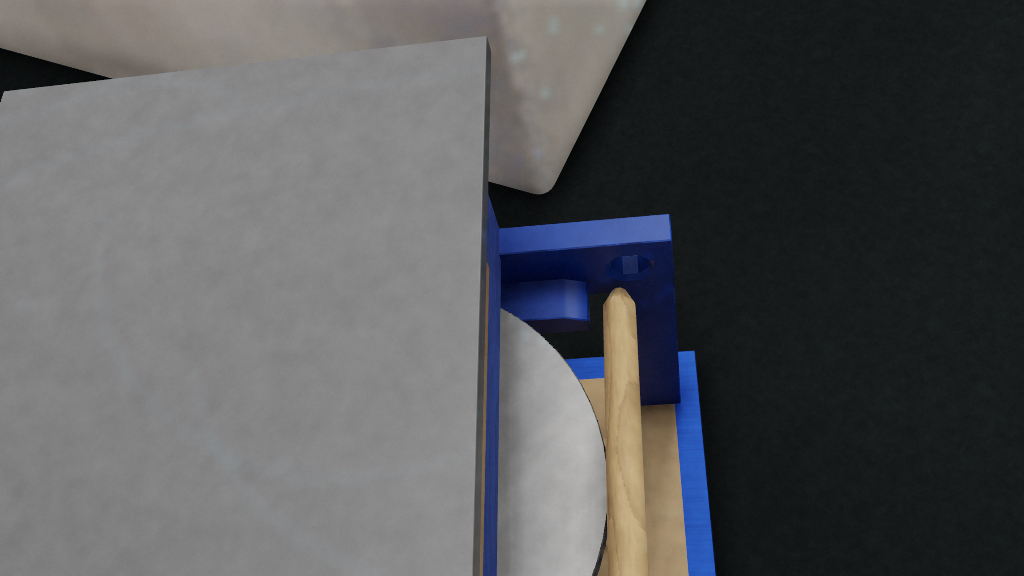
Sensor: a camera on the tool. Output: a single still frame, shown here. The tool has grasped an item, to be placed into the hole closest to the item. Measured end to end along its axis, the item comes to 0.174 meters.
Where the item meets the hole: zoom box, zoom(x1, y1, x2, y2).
zoom(530, 230, 700, 400)
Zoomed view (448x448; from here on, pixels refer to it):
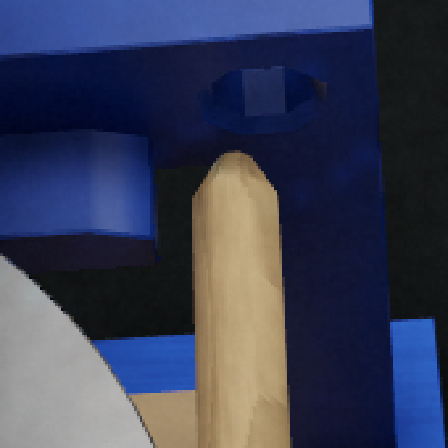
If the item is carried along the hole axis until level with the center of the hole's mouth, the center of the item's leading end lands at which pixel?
(233, 138)
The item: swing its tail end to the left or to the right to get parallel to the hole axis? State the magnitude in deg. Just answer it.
1 degree right
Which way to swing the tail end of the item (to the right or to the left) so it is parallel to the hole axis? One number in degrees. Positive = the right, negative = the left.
1
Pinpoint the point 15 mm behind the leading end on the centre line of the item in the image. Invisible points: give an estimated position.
(238, 278)
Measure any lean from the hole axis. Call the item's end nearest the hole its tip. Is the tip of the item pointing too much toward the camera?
No
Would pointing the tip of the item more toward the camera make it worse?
No
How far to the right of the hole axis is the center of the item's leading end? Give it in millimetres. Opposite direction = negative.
-3.1
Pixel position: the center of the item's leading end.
(234, 162)
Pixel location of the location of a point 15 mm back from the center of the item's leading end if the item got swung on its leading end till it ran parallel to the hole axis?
(242, 300)
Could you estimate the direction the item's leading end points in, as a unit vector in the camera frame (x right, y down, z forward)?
[0.05, -0.72, 0.69]
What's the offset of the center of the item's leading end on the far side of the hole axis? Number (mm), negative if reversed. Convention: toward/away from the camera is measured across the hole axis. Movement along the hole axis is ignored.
6.9
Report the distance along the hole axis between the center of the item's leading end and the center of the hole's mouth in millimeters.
2.6 mm
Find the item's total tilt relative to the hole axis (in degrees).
14
